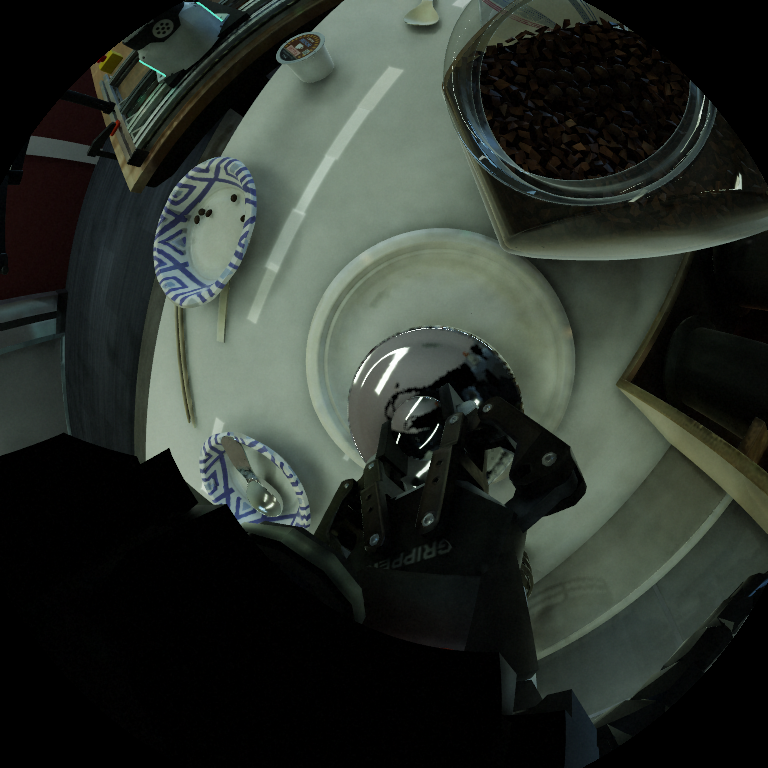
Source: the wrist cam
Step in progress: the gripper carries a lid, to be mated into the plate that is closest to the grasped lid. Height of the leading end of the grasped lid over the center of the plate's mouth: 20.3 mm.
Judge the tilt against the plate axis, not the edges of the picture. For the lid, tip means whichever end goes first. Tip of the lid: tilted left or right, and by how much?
Right by 9°
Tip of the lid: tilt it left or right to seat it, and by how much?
Left by 9°
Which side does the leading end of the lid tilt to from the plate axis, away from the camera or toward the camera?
away
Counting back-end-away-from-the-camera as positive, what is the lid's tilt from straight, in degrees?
-7 degrees
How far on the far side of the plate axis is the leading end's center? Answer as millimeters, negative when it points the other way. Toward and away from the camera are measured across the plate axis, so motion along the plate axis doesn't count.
25.7
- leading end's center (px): [434, 414]
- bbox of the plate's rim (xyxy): [319, 244, 563, 482]
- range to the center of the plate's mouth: 23.2 cm
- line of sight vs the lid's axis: 18°
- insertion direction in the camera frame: [0.19, -0.28, 0.94]
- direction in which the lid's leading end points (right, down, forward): [0.34, -0.15, 0.93]
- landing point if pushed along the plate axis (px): [435, 405]
